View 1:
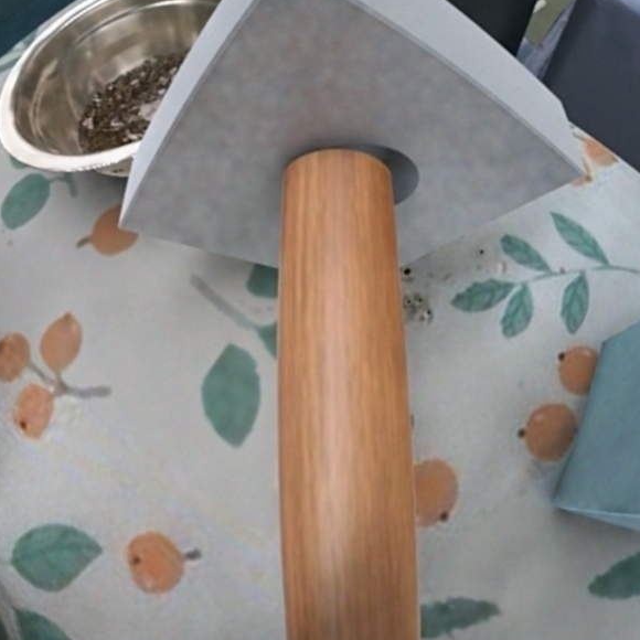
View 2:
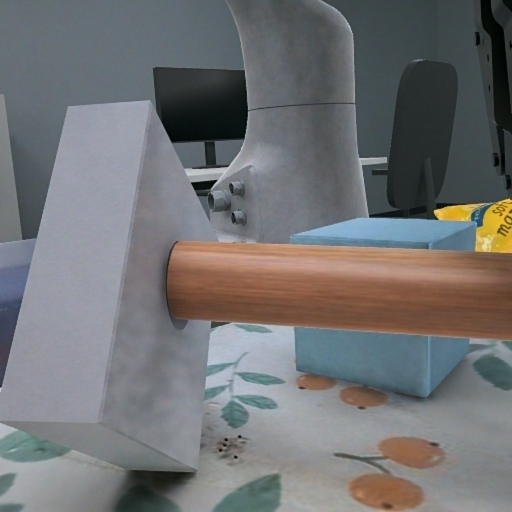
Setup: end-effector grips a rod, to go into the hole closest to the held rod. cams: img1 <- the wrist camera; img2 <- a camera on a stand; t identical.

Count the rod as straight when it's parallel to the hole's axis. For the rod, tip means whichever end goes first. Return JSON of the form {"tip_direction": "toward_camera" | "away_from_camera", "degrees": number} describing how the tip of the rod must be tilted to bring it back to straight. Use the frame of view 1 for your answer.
{"tip_direction": "away_from_camera", "degrees": 4}
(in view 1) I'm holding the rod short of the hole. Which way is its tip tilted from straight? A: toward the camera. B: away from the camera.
A
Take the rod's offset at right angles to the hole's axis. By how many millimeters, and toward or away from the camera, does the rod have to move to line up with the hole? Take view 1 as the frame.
3 mm away from the camera.
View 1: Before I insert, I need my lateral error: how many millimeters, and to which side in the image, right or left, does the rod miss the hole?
5 mm, left
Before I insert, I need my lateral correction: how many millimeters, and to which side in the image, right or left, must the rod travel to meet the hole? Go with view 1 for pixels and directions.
5 mm, right
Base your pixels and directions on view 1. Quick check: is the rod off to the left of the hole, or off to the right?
It's off to the left.
